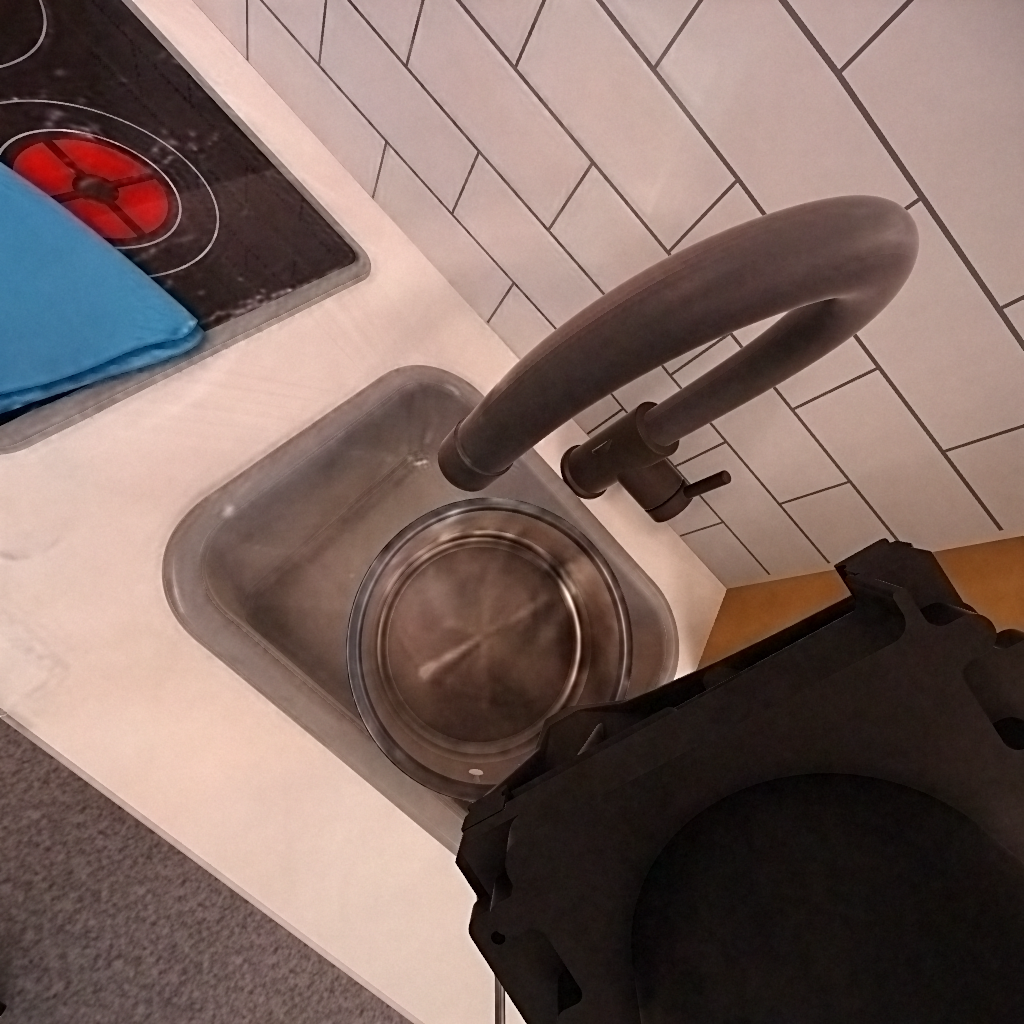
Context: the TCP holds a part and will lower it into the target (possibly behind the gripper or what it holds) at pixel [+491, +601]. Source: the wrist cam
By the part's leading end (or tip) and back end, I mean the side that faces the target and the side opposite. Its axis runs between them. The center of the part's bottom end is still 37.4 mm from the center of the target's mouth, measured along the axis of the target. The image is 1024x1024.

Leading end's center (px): (484, 638)
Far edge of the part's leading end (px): (578, 614)
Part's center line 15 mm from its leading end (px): (492, 636)
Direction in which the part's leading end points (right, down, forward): [-0.25, 0.29, 0.92]
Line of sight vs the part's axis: 11°
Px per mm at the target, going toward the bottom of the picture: 2.0
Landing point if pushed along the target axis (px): (450, 643)
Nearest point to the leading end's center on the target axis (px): (529, 589)

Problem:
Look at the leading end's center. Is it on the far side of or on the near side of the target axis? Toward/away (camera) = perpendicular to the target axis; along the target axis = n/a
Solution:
Near side

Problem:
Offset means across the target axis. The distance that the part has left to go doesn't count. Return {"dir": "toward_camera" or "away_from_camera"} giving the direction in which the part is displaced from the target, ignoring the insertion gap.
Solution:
{"dir": "toward_camera"}

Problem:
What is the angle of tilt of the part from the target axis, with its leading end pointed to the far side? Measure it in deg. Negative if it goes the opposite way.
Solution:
+15
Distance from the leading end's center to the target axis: 30.3 mm
